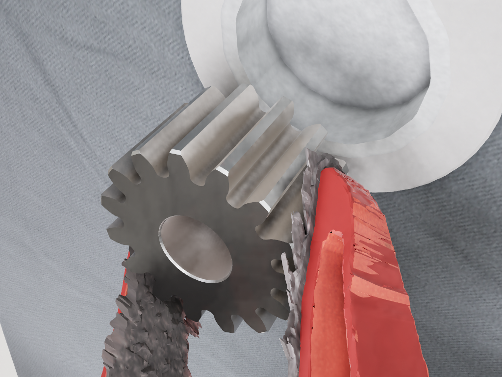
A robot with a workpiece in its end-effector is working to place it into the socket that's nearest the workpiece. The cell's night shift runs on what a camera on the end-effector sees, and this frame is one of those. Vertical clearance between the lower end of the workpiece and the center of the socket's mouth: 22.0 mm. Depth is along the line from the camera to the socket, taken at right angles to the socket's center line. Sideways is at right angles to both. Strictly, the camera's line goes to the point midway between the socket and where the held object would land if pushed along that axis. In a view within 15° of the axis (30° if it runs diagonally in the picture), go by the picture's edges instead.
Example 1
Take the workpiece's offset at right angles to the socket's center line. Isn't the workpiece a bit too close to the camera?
No
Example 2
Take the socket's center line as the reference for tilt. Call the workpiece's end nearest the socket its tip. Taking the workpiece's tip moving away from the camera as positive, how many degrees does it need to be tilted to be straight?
-6°
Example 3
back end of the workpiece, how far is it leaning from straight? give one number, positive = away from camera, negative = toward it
-6°
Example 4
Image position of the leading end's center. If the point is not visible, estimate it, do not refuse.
(257, 174)
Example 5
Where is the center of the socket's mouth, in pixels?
(326, 58)
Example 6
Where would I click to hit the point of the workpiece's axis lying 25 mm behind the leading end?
(196, 248)
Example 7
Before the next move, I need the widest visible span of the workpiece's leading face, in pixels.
203 px
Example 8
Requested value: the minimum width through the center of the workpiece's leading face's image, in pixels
144 px
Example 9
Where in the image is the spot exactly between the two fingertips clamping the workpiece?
(235, 191)
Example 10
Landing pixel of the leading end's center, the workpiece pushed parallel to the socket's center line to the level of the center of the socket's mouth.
(301, 117)
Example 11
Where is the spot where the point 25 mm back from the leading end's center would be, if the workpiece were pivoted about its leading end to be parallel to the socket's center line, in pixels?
(194, 256)
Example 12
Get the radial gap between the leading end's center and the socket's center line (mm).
18 mm
